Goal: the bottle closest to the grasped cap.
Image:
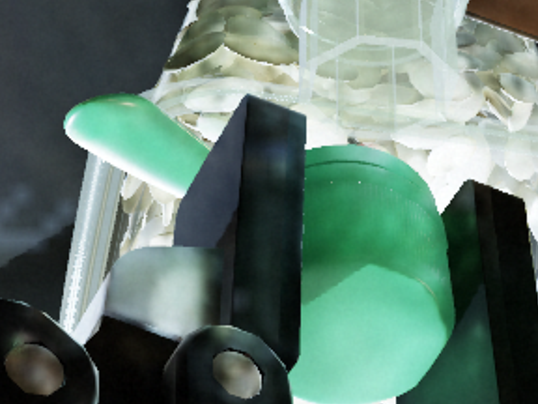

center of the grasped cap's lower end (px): [339, 223]
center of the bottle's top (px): [377, 90]
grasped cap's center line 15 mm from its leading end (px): [344, 306]
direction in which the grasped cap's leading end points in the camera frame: [-0.02, -0.60, 0.80]
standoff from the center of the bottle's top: 13.7 mm
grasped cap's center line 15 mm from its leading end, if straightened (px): [339, 327]
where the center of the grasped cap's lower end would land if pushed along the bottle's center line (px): [338, 137]

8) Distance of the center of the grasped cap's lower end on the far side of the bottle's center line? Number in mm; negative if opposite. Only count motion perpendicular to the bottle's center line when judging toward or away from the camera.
+9.1

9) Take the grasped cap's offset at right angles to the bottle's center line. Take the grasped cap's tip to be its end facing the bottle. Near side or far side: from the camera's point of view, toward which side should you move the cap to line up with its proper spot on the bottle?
Near side

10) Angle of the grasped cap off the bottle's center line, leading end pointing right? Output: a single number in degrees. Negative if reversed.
-2

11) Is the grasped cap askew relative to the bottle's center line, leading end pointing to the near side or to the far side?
far side

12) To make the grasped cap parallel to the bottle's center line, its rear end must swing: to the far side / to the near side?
far side
